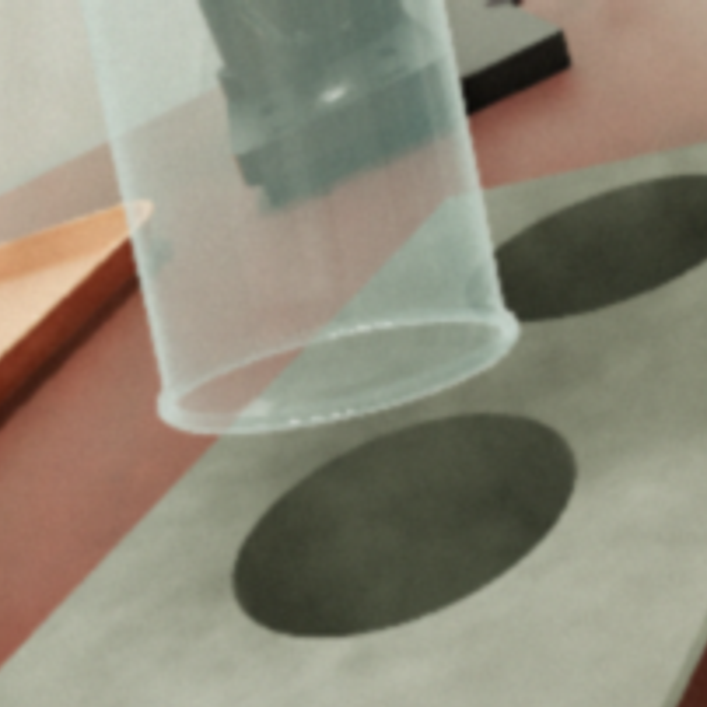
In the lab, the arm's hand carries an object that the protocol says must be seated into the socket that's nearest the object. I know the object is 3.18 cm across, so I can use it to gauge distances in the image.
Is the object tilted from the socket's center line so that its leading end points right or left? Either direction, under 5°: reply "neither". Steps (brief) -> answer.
Leading end at (336, 373)
20 mm back along its center line: (284, 124)
If it were straight, that would be at (239, 147)
The difference has a component of 51.1 px right
At about 12.95 px/mm, that's 51.1 / 12.95 = 3.9 mm
Its top leans asin(3.9 / 20) = 11° that way, so its leading end points left
Final answer: left
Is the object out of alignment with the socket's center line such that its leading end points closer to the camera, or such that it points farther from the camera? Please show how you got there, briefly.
If it were straight, the object would be seen about 68° from end-on
It's seen about 77° from end-on
Its top leans 77 - 68 = 9° farther from the camera, so its leading end points closer to the camera
Final answer: closer
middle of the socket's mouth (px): (395, 516)
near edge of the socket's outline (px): (436, 611)
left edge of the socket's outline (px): (232, 588)
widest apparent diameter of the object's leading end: 369 px
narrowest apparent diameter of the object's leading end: 84 px
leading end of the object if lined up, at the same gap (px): (334, 374)
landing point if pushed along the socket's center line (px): (397, 515)
